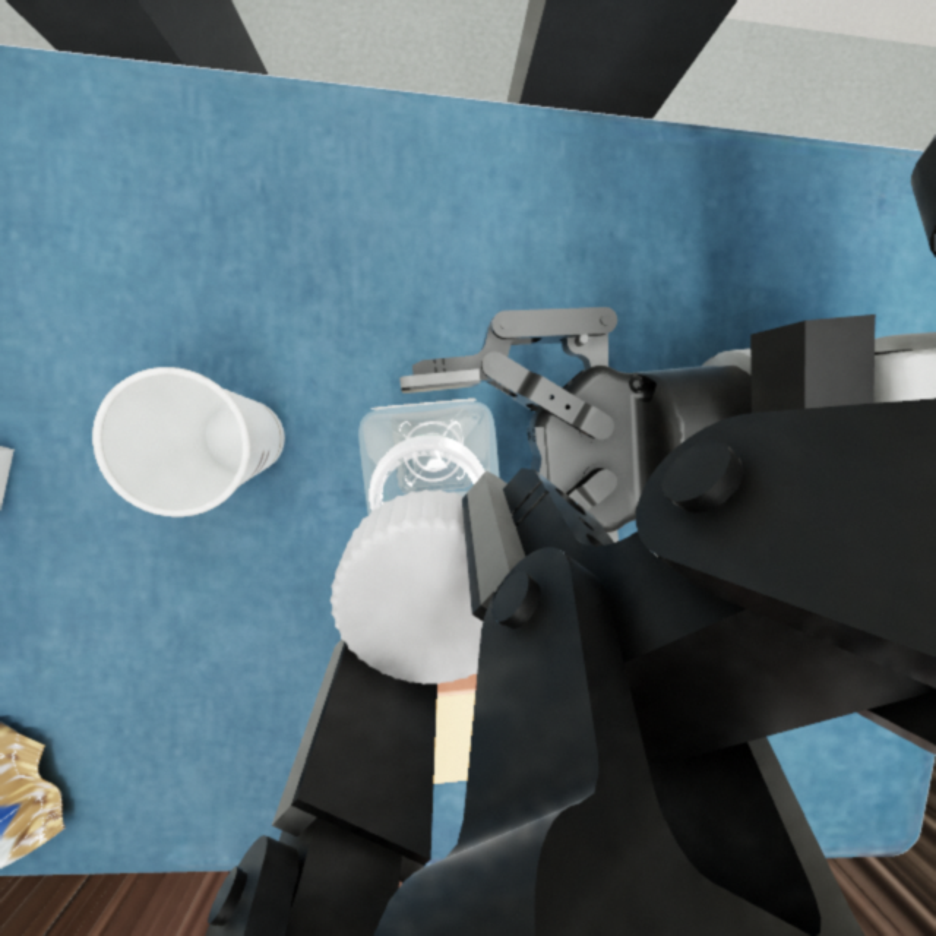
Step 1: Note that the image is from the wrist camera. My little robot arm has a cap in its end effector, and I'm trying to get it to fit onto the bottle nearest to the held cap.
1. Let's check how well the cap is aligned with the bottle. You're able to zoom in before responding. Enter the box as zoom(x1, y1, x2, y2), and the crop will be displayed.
zoom(270, 380, 640, 750)
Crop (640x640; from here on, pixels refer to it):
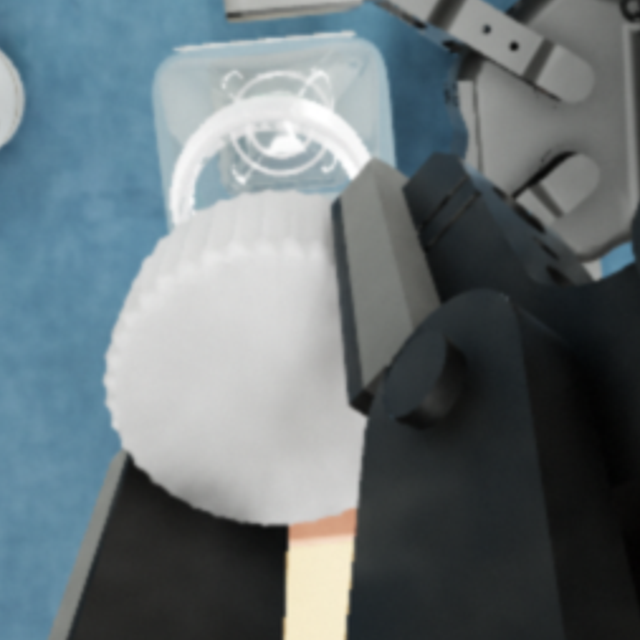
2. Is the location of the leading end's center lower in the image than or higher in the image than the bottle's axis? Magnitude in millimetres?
7.9 mm lower
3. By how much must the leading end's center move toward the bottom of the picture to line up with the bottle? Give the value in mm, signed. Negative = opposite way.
-7.9
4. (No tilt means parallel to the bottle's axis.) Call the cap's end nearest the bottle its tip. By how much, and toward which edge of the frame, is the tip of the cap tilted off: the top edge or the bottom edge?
12° toward the top edge
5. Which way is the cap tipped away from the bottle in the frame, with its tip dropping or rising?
rising
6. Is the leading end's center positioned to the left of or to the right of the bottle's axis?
right
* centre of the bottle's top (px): (274, 214)
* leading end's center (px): (281, 326)
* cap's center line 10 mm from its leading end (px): (278, 376)
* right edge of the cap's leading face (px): (431, 325)
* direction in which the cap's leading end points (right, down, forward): [-0.04, -0.33, 0.94]
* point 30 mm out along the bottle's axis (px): (269, 263)
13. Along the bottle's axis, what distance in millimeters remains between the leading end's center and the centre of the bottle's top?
Hard to tell when looking along the axis: about 19 to 32 mm. A look from the side would help.
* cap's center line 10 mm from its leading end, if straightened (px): (280, 358)
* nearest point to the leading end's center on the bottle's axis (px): (269, 263)
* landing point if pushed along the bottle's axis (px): (283, 262)
